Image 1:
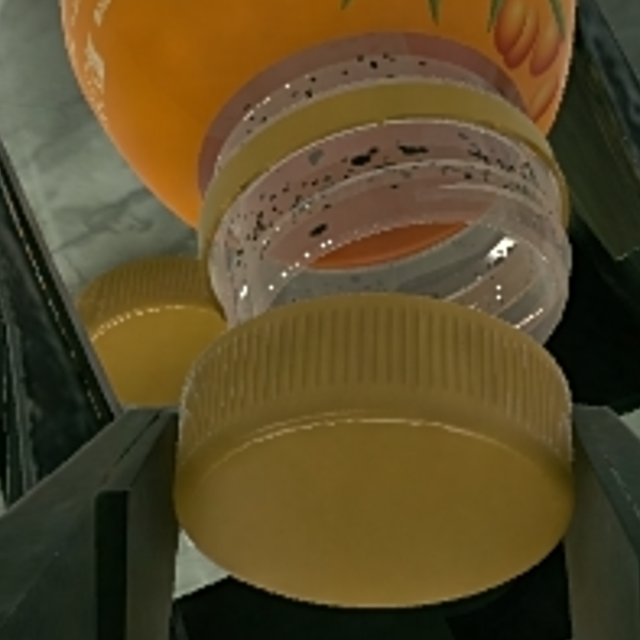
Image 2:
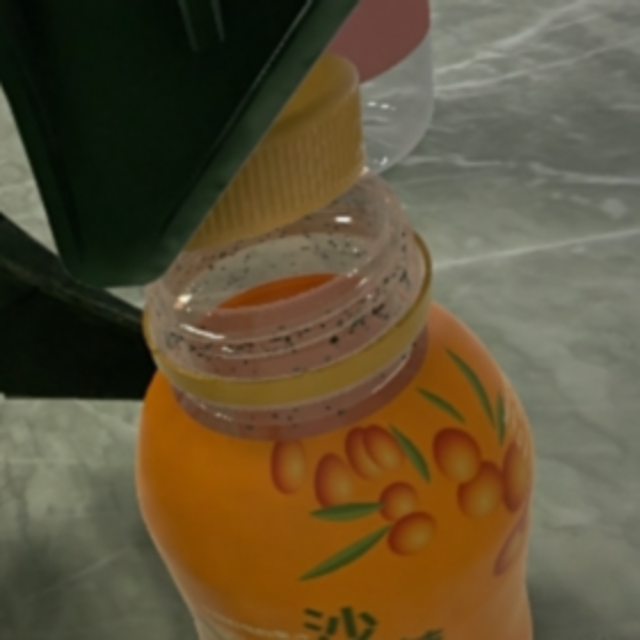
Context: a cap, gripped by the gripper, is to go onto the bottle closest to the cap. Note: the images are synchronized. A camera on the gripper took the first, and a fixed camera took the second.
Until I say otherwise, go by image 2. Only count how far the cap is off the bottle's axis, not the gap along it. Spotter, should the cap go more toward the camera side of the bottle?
Yes

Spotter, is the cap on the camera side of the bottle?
No

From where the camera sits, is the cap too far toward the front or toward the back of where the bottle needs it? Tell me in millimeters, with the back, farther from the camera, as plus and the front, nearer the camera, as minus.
+6.6 mm

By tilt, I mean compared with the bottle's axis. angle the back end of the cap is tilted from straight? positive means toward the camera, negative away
-11°

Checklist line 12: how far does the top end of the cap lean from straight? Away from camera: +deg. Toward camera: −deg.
11°

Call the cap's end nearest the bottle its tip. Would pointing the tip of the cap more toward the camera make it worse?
Yes

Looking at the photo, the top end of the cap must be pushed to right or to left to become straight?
left

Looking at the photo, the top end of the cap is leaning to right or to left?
right

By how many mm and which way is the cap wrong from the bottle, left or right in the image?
5.3 mm left

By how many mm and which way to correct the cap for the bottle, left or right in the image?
5.3 mm right
